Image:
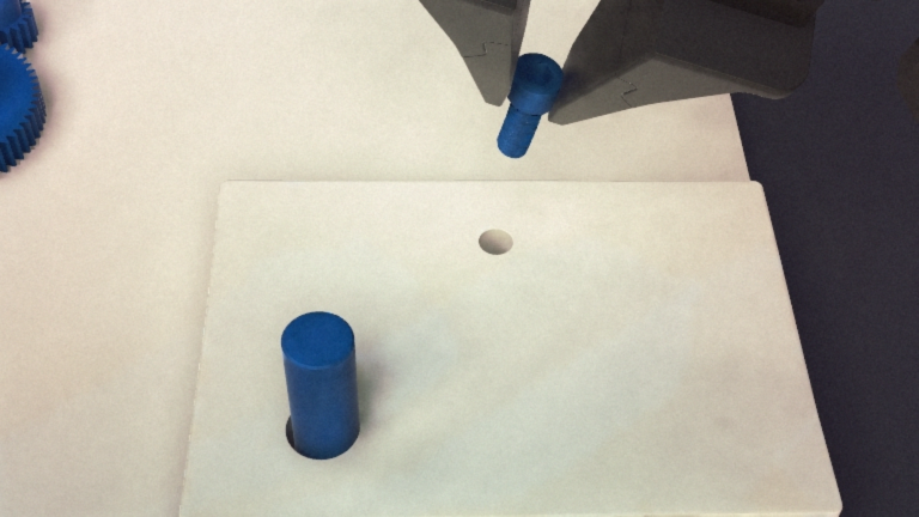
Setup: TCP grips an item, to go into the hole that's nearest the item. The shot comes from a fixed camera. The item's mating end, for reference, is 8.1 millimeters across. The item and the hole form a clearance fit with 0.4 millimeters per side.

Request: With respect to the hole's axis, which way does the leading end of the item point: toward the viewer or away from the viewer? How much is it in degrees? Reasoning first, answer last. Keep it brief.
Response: If it were straight, the item would be seen about 46° from end-on
It's seen about 39° from end-on
Its back end leans 46 - 39 = 7° toward the viewer, so its leading end points away from the viewer
Answer: Away, 7°
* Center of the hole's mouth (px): [496, 241]
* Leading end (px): [511, 145]
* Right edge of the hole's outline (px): [513, 242]
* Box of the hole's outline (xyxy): [479, 228, 512, 254]
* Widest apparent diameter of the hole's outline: 34 px
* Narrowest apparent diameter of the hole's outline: 25 px
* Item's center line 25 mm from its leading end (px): [535, 80]
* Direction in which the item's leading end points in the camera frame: [-0.18, 0.52, 0.83]
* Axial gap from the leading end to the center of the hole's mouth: 35.3 mm
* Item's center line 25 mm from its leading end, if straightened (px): [519, 68]
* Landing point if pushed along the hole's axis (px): [503, 240]
